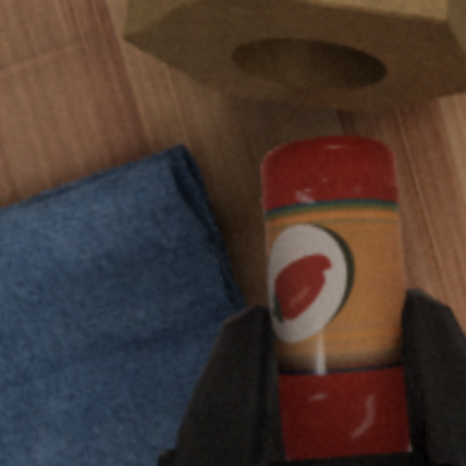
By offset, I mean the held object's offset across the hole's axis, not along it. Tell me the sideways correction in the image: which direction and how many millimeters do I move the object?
Left, 6.3 mm
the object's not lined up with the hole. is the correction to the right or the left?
to the left
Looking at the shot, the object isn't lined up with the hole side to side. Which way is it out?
Right
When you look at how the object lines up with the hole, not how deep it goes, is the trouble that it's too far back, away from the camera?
Yes
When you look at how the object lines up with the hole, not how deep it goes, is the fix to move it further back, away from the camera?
No
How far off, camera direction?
14.3 mm too far from the camera.
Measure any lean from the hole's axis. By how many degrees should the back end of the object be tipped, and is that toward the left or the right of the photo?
9°, toward the left.
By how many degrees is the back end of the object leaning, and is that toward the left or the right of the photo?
9°, toward the right.
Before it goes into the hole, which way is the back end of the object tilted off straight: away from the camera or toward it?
The back end is tilted 3° toward the camera.
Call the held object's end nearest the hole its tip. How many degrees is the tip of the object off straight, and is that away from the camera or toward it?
3°, away from the camera
